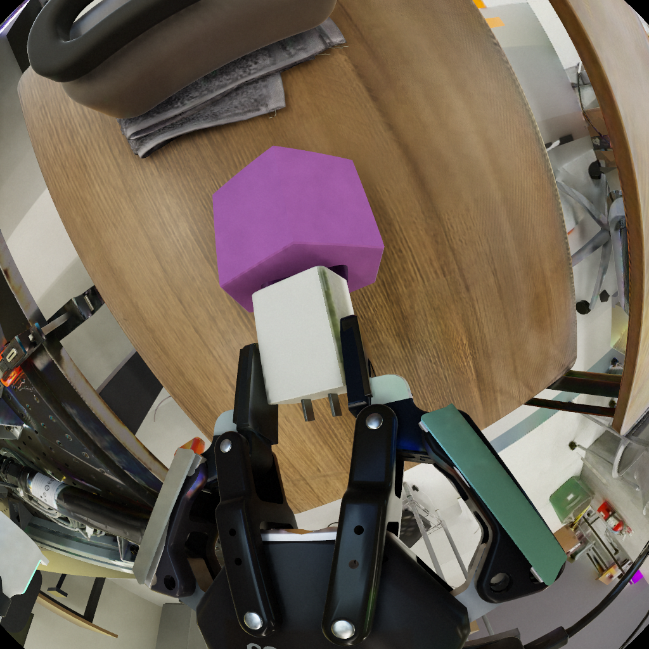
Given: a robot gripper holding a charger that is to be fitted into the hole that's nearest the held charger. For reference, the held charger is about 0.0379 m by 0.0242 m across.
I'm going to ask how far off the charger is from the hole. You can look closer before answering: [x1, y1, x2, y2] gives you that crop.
[160, 150, 510, 500]
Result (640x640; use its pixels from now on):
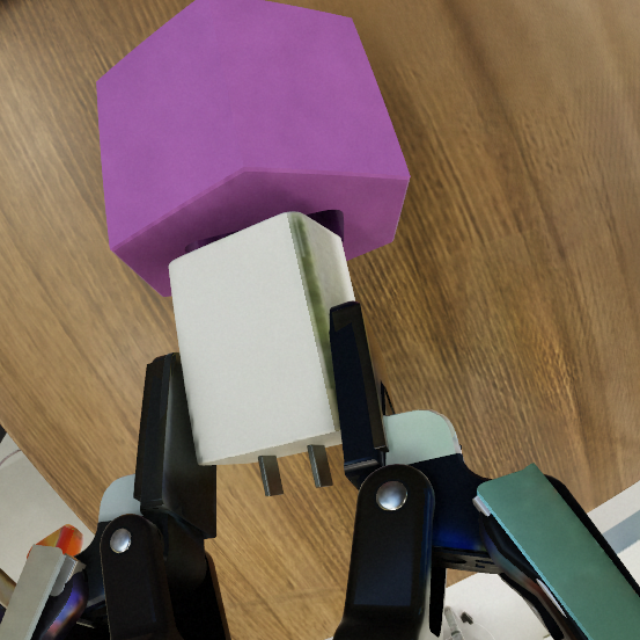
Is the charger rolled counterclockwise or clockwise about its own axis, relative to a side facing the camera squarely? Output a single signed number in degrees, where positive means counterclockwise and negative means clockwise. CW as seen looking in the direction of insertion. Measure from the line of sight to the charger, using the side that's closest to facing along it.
29
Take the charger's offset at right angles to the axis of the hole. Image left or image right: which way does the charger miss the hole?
Image left
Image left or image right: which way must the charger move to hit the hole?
Image right
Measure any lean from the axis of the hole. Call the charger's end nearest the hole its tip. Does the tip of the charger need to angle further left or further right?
Further left
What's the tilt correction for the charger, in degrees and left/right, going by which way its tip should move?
2° left
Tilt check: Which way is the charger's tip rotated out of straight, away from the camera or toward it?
The tip is rotated 6° away from the camera.
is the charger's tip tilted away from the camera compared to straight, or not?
yes
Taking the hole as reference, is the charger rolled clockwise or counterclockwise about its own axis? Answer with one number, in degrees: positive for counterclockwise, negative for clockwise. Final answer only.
25
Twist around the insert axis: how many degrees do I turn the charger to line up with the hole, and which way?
25°, clockwise
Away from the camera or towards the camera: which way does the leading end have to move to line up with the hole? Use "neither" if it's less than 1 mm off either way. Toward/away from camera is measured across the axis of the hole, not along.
Away
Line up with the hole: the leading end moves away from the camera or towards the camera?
Away
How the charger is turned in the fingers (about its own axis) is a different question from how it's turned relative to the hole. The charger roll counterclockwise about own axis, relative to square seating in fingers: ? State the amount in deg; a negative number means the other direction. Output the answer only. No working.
12
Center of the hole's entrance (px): [268, 244]
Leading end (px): [253, 250]
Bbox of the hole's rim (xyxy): [180, 205, 345, 278]
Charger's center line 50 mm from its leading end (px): [291, 459]
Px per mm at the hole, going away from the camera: 1.3
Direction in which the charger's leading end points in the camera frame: [-0.18, -0.92, 0.33]
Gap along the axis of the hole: 7.7 mm
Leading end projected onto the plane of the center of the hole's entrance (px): [247, 222]
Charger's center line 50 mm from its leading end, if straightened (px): [300, 458]
